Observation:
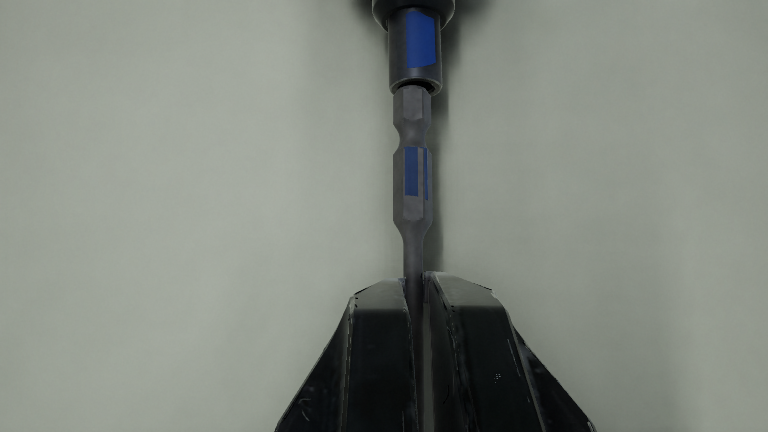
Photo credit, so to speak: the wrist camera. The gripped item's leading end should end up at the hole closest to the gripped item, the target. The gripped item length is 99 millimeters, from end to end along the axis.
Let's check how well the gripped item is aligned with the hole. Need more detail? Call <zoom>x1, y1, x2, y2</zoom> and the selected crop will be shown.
<zoom>300, 30, 510, 240</zoom>
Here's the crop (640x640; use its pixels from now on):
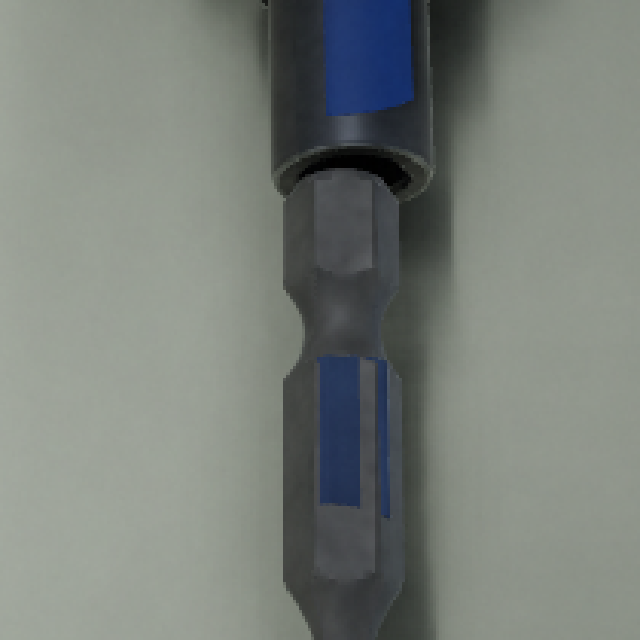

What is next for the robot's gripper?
Shift the gripped item 0.8 mm to the right and 3.0 mm further from the camera. Then guide it straight in.
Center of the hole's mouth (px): [353, 181]
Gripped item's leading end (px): [341, 186]
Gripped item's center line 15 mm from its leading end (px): [342, 416]
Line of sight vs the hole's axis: 66°
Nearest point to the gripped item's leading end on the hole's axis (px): [353, 206]
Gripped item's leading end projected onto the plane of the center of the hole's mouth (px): [340, 160]
